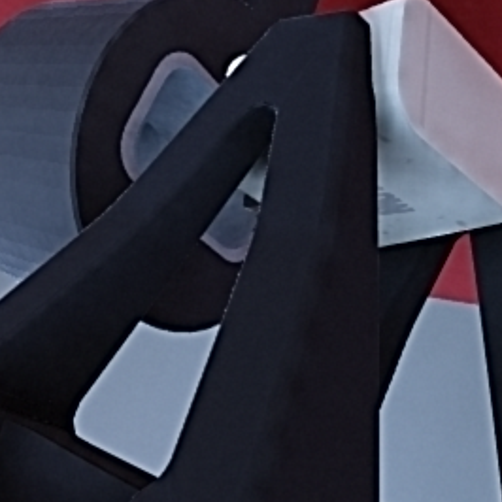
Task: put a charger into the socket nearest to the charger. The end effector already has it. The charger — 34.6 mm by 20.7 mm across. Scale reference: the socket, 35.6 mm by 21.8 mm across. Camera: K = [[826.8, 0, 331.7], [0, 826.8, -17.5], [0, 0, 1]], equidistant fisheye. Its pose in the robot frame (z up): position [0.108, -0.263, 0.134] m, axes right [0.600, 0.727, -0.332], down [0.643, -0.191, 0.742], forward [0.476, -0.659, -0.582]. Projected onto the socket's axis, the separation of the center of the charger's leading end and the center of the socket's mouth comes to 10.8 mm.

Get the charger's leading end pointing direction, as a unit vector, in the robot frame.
[-0.02, -0.98, 0.20]

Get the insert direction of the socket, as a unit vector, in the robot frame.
[-0.19, -0.98, 0.00]

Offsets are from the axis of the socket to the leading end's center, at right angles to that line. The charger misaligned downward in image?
Yes

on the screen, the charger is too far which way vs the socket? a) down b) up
a

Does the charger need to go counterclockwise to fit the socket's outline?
No

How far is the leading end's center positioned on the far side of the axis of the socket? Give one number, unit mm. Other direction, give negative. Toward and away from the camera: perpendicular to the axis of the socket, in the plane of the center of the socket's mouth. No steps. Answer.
-8.7

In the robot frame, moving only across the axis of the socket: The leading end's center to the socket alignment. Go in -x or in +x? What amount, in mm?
6.4 mm +x

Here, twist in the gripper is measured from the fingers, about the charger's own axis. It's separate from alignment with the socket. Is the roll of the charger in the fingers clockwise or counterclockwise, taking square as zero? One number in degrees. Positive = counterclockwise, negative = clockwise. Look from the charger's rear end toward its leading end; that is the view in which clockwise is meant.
-1.6

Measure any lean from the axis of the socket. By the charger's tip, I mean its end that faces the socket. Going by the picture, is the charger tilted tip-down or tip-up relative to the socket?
tip-down

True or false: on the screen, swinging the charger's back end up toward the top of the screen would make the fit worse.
True

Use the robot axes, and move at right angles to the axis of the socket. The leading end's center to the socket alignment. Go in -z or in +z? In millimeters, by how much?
6.2 mm -z

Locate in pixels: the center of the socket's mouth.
[210, 162]

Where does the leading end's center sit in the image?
[221, 177]

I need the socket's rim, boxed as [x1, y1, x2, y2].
[134, 67, 273, 249]

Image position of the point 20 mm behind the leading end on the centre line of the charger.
[318, 152]

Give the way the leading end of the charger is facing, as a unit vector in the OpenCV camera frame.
[-0.79, 0.32, 0.52]

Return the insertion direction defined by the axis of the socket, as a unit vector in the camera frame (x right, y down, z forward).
[-0.83, 0.07, 0.56]

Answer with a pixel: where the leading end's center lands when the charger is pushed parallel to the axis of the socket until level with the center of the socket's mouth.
[174, 172]
